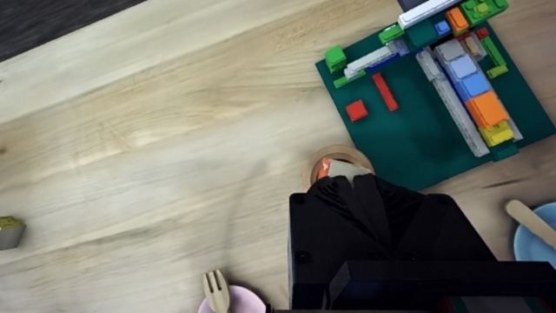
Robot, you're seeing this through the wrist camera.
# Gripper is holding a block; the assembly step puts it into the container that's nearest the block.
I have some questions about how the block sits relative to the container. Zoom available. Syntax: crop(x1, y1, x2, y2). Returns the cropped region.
crop(280, 140, 390, 250)
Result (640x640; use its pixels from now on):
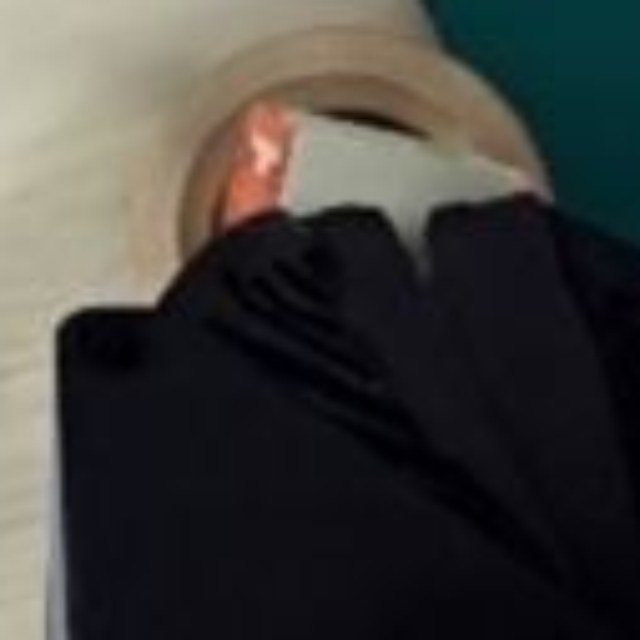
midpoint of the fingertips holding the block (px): [398, 187]
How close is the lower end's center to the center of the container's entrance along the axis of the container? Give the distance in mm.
Hard to tell when looking along the axis: probably 0 to 26 mm. A side view would settle it.
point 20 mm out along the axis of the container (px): [335, 227]
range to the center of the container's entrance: 24.6 cm
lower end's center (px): [336, 230]
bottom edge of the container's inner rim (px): [341, 394]
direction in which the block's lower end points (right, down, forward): [-0.01, -0.09, 1.00]
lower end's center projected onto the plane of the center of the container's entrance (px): [337, 232]
